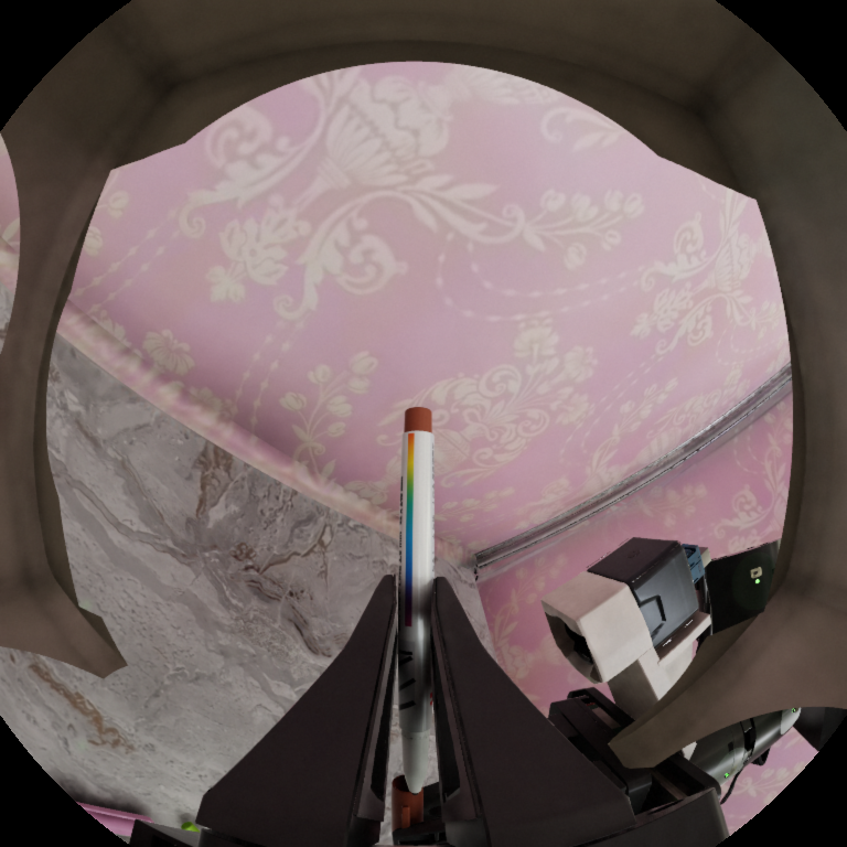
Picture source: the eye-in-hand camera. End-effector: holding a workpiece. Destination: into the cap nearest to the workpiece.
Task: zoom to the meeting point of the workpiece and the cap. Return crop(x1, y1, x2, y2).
crop(340, 717, 470, 847)
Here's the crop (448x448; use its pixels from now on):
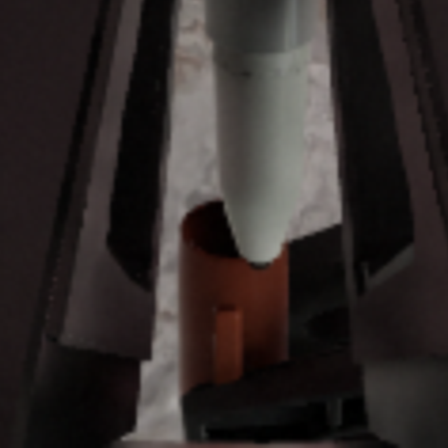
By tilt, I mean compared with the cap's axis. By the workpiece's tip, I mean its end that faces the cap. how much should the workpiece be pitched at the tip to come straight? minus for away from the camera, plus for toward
-6°
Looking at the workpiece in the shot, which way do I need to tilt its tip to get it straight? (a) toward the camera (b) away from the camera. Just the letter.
b
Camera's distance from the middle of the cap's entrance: 14.8 cm
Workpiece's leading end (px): [259, 268]
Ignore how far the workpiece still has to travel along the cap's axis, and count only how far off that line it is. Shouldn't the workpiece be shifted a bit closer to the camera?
No
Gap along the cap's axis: 2.9 mm
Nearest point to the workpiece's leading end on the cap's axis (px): [232, 211]
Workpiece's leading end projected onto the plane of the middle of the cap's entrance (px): [259, 285]
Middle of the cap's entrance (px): [232, 228]
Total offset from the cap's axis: 9.6 mm
